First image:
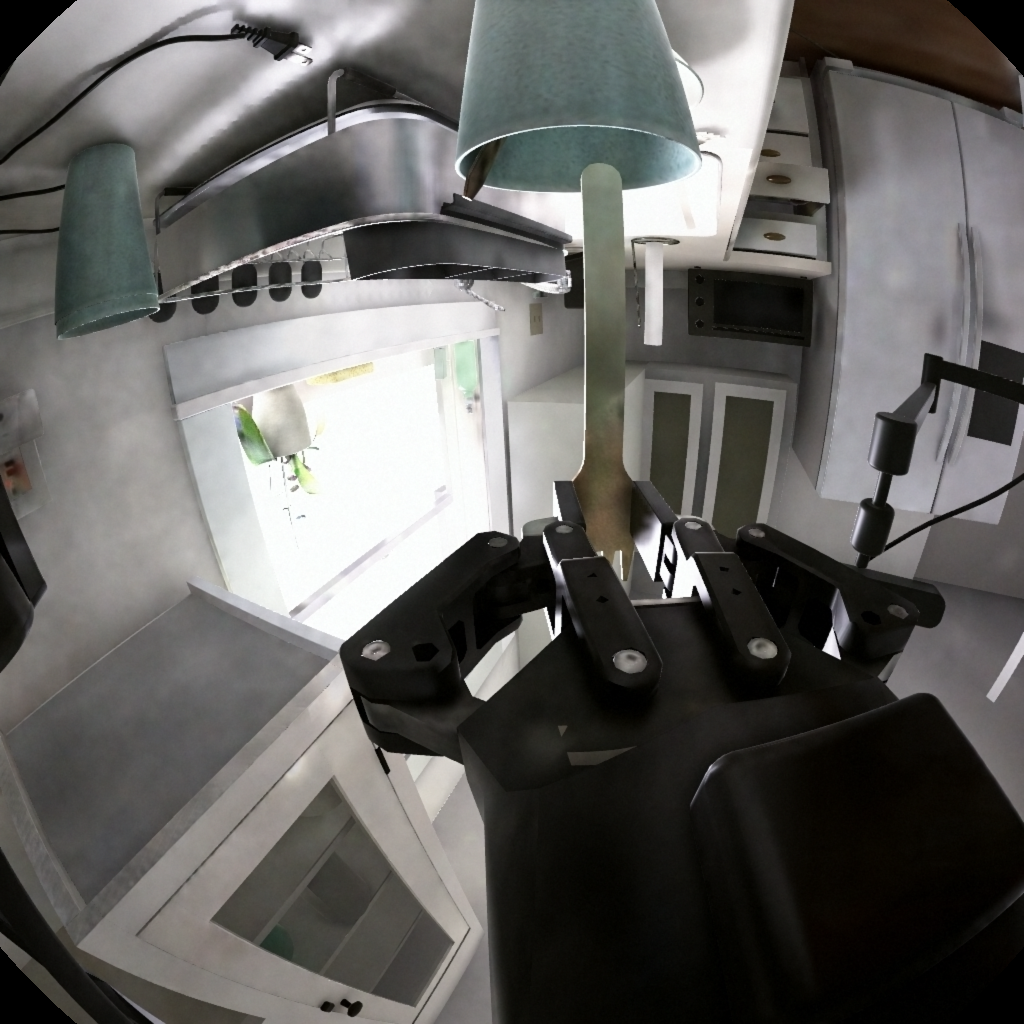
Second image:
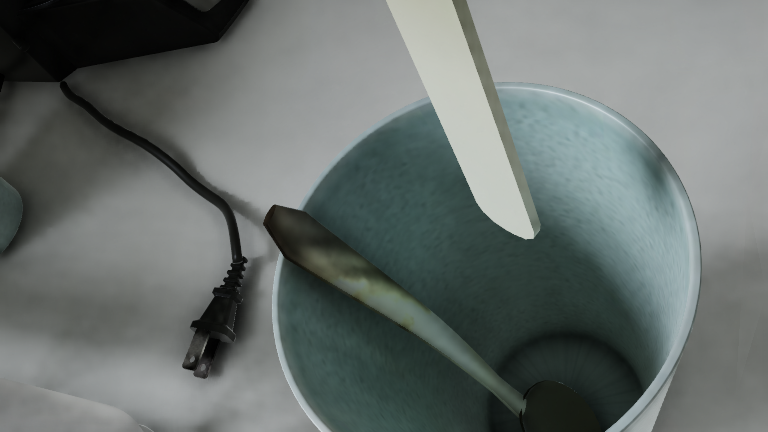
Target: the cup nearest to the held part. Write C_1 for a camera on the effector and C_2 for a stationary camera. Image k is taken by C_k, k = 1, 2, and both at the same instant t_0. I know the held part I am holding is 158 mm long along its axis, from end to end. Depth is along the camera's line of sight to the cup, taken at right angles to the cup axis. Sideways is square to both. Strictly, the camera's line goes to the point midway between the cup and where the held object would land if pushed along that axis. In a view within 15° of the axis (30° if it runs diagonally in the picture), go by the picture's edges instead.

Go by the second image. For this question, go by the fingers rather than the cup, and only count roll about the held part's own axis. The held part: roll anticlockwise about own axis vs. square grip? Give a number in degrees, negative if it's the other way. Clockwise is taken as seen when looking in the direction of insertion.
-1

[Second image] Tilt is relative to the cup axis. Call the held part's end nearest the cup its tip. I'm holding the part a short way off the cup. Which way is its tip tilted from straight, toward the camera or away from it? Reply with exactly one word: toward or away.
toward

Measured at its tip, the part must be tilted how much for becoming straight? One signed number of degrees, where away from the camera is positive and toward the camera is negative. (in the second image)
+3°

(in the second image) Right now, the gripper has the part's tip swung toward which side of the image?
Left

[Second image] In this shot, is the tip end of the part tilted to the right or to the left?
It's tilted to the left.
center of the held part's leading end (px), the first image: [600, 164]
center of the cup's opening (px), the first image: [578, 166]
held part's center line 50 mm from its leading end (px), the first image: [605, 298]
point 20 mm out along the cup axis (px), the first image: [581, 216]
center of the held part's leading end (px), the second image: [513, 228]
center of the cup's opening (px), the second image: [463, 259]
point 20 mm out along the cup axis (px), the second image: [433, 215]
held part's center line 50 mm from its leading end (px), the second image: [446, 55]
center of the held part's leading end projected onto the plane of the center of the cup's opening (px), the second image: [515, 232]
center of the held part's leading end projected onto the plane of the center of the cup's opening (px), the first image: [600, 159]

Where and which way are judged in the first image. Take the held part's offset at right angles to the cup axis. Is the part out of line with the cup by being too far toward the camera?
Yes

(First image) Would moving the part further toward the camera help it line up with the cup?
No
